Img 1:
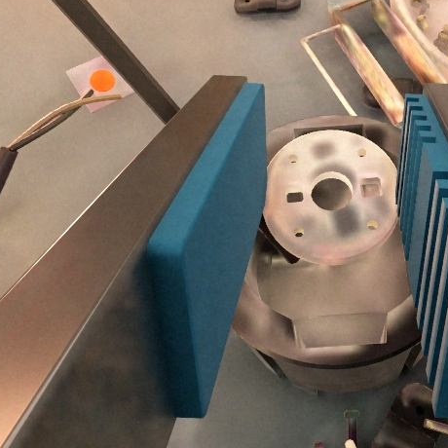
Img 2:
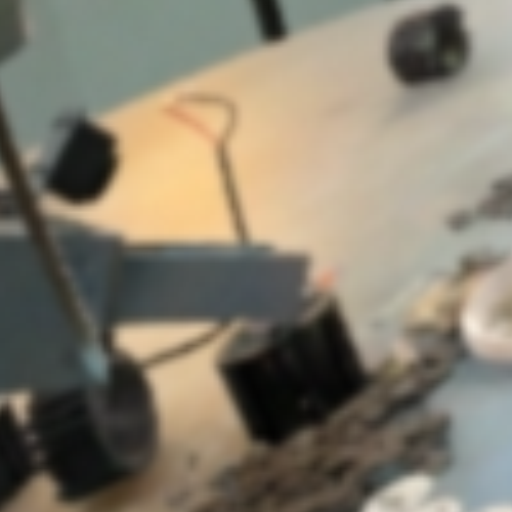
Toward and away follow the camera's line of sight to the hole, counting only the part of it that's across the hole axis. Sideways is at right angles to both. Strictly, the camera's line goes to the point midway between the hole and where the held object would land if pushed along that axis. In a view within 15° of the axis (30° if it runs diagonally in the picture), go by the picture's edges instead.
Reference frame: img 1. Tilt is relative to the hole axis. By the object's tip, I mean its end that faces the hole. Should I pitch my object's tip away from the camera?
No.
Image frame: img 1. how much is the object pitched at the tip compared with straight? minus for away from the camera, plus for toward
-6°
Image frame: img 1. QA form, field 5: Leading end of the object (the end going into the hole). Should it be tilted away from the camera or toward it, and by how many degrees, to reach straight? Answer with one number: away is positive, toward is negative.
-6°
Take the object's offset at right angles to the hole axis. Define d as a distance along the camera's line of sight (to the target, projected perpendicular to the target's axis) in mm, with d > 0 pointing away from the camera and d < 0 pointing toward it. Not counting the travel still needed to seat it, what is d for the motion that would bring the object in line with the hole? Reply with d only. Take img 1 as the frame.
-4.1
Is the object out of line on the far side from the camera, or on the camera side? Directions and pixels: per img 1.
On the far side from the camera, 4.1 mm.
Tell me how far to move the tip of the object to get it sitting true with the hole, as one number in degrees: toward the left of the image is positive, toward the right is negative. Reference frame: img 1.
-3°
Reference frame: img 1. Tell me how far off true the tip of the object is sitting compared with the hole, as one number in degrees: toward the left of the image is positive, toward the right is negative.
3°
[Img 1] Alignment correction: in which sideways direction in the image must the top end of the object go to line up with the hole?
Left
